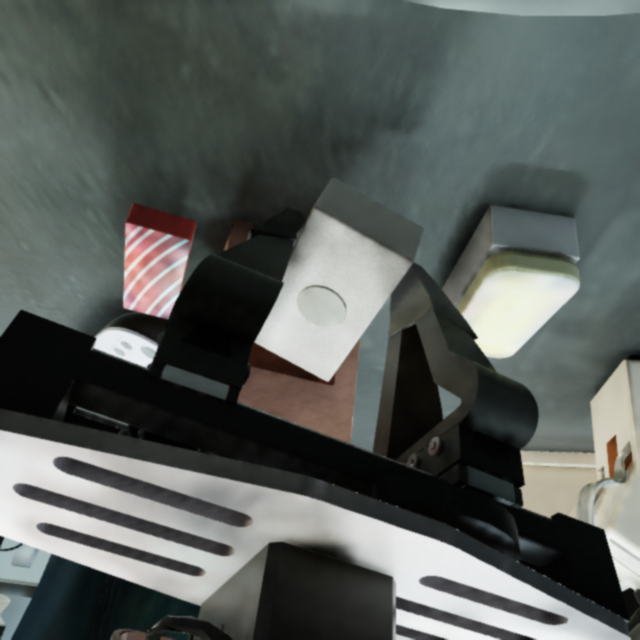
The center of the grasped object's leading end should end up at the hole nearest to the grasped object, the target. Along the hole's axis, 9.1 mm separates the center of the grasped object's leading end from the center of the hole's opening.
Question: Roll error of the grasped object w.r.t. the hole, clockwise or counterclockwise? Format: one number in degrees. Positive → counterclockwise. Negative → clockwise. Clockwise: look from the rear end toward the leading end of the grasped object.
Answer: -18

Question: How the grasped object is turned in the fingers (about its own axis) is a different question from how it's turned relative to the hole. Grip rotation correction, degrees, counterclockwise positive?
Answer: +12°

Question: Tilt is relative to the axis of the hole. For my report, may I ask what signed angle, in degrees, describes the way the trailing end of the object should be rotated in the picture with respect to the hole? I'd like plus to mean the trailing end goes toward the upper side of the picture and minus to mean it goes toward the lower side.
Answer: -14°

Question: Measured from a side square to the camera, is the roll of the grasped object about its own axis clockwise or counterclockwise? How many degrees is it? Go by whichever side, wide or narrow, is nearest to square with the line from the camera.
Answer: Counterclockwise, 2°

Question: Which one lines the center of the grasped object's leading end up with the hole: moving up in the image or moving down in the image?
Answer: Up

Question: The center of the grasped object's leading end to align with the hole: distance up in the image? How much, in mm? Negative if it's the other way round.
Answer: +1.7

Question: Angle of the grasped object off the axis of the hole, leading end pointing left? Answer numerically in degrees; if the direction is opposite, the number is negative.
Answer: +3

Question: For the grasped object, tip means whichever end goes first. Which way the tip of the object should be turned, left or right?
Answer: It should be turned to the right.

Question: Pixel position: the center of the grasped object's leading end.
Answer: (297, 344)

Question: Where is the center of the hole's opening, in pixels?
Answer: (294, 349)

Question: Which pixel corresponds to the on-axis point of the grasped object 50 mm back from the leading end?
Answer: (345, 263)

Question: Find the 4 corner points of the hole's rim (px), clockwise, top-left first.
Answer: (255, 312), (339, 334), (334, 386), (245, 365)

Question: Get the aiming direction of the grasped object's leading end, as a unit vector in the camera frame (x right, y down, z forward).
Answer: [-0.37, 0.61, 0.70]

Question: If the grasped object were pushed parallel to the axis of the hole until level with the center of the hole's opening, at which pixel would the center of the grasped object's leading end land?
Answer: (291, 352)

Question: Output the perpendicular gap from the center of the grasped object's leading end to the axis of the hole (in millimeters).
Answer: 2.2 mm
